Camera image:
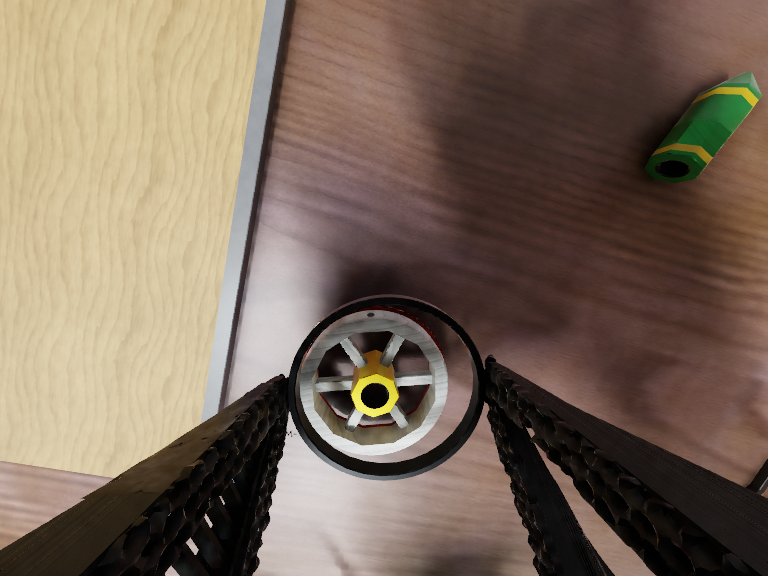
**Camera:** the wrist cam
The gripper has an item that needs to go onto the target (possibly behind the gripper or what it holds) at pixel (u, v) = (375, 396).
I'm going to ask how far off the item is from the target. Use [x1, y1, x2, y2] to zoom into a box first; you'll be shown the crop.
[270, 240, 520, 490]
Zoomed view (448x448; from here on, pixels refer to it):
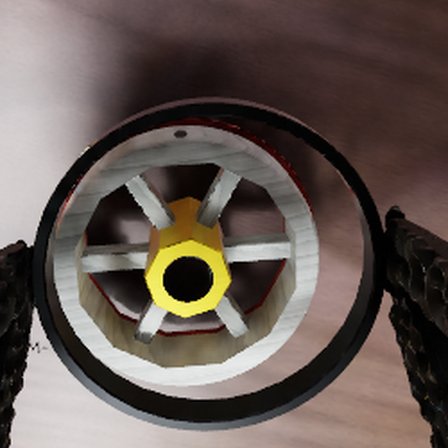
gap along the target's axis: 6.9 mm
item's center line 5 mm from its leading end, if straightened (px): (212, 275)
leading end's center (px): (210, 261)
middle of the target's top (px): (188, 280)
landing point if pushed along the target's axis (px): (208, 245)

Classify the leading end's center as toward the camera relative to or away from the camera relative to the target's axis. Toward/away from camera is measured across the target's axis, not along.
toward

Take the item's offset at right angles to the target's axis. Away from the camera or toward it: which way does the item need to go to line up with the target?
away

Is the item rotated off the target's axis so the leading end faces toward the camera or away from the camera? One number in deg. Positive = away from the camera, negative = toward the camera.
+1

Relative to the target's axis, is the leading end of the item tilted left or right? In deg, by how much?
right, 1°
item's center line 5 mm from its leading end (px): (211, 274)

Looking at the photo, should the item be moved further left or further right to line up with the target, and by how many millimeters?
Further left, 5.2 mm

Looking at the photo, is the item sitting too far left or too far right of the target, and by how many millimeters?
Too far right, 5.2 mm
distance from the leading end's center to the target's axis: 9.8 mm
